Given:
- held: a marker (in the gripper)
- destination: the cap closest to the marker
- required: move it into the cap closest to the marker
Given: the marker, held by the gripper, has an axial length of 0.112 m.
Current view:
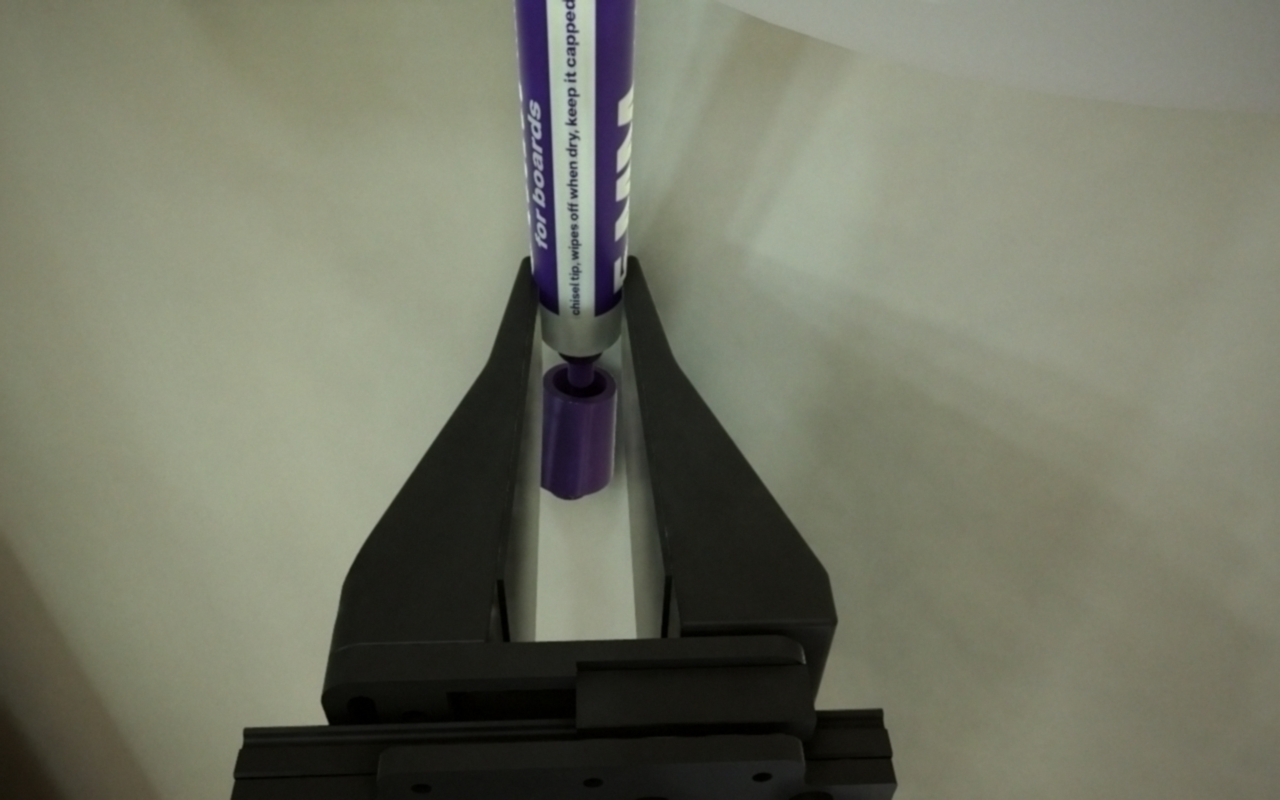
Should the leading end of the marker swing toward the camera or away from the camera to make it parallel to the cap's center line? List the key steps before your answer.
If it were straight, the marker would be seen about 56° from end-on
It's seen about 36° from end-on
Its back end leans 56 - 36 = 20° toward the camera, so its leading end points away from the camera
Answer: toward
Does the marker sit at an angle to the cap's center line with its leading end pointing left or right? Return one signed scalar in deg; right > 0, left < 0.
4
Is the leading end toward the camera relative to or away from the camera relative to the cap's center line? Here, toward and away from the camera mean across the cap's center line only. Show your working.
Leading end at [581, 383], cap at [579, 381]
Gap along the axis ≈ 1.2 mm
Pushed straight in, it lands at [580, 388]
Its miss has a component of 6.5 px toward the camera
Scale that way ≈ 2.78 px/mm
Offset = 6.5 / 2.78 = 2.3 mm
Answer: toward
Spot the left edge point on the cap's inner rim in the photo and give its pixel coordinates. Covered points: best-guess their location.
[552, 378]
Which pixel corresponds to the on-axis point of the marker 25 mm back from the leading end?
[579, 302]
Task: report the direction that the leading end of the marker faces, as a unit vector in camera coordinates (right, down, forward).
[-0.04, 0.58, 0.82]
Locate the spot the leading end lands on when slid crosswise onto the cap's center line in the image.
[580, 376]
